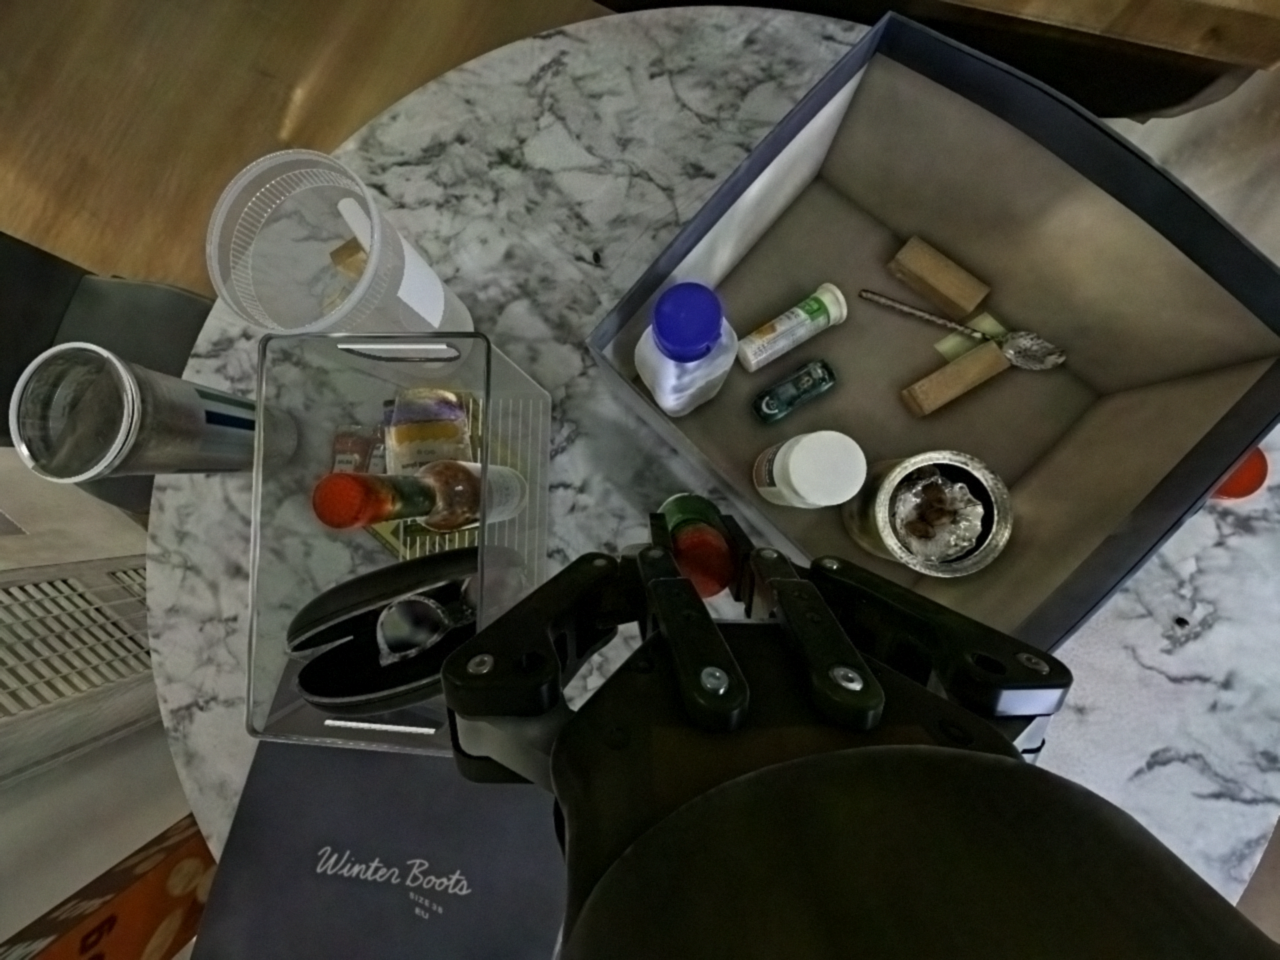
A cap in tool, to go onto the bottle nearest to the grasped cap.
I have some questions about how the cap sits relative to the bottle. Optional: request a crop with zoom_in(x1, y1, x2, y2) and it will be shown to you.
zoom_in(640, 500, 740, 600)
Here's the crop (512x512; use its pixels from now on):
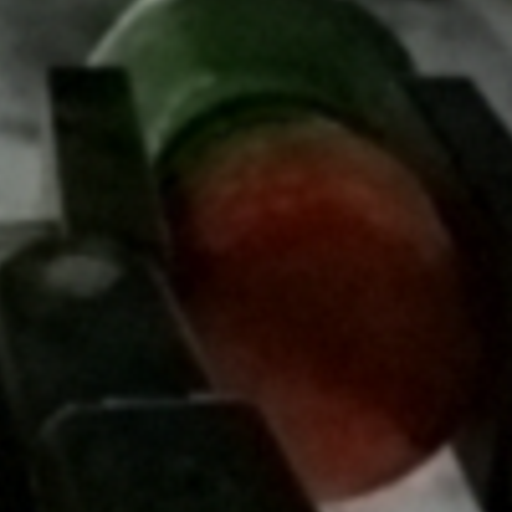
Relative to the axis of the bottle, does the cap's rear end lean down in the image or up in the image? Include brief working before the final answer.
Leading end at (282, 265)
10 mm back along its center line: (306, 328)
If it were straight, that would be at (289, 285)
The difference has a component of 44.2 px down in the image
At about 13.14 px/mm, that's 44.2 / 13.14 = 3.4 mm
Its rear end leans asin(3.4 / 10) = 20° that way, so its leading end points up in the image
Answer: Down
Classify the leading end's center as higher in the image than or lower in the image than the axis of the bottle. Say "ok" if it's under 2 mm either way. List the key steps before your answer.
Leading end at (282, 265), bottle at (281, 250)
Gap along the axis ≈ 7.6 mm
Pushed straight on, it lands at (278, 251)
Its miss has a component of 0.3 px down in the image
Scale that way ≈ 11.73 px/mm
Offset = 0.3 / 11.73 = 0.0 mm
Answer: ok
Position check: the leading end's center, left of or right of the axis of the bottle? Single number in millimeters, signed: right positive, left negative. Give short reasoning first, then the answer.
Leading end at (282, 265), bottle at (281, 250)
Gap along the axis ≈ 7.6 mm
Pushed straight on, it lands at (278, 251)
Its miss has a component of 3.2 px left
Scale that way ≈ 11.78 px/mm
Offset = 3.2 / 11.78 = 0.3 mm
Answer: -0.3
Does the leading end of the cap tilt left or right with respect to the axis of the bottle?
Left
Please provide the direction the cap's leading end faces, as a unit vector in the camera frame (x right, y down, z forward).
[-0.04, -0.30, 0.95]
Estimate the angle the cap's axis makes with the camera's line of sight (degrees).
31°
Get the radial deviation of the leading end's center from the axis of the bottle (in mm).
0.3 mm
